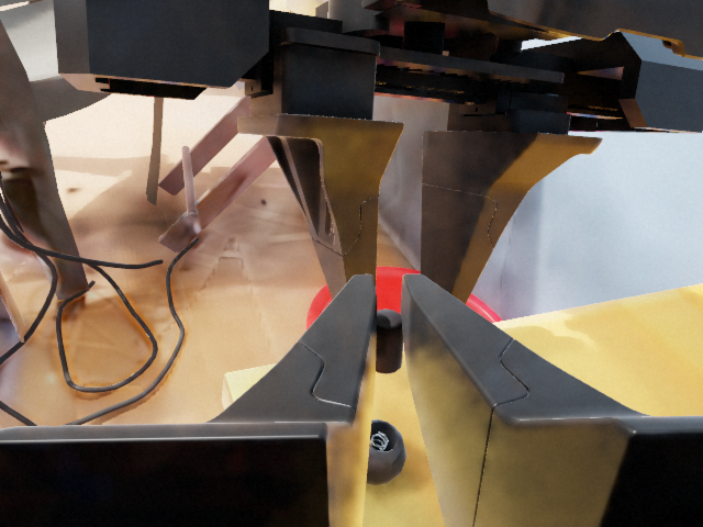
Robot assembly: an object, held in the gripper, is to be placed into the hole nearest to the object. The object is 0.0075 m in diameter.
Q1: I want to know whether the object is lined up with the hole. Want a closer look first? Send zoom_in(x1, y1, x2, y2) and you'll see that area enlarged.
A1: zoom_in(230, 257, 500, 527)
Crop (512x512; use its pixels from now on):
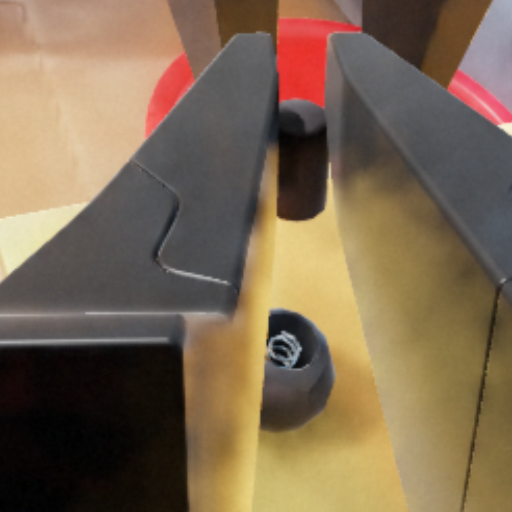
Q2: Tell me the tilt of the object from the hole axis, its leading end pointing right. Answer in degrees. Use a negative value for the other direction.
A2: +14
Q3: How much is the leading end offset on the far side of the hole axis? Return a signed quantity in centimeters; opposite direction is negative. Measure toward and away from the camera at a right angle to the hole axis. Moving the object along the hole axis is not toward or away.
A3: -0.88
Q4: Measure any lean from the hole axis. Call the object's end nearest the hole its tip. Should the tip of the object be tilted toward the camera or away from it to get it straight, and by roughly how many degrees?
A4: Away from the camera, 4°
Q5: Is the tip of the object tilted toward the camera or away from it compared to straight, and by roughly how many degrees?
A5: Toward the camera, 4°
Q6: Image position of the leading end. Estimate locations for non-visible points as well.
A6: [294, 202]
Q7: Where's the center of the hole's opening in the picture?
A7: [287, 340]
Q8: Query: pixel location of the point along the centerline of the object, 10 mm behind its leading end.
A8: [297, 134]
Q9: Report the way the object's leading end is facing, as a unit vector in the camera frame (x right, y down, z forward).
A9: [0.00, 0.88, 0.47]
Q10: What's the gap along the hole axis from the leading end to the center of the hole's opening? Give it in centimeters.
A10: 3.57 cm
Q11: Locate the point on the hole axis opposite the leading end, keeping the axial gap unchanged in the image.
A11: [353, 173]
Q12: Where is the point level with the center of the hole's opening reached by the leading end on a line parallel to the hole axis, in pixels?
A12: [234, 373]
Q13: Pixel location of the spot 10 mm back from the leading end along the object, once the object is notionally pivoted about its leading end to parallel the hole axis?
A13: [315, 143]
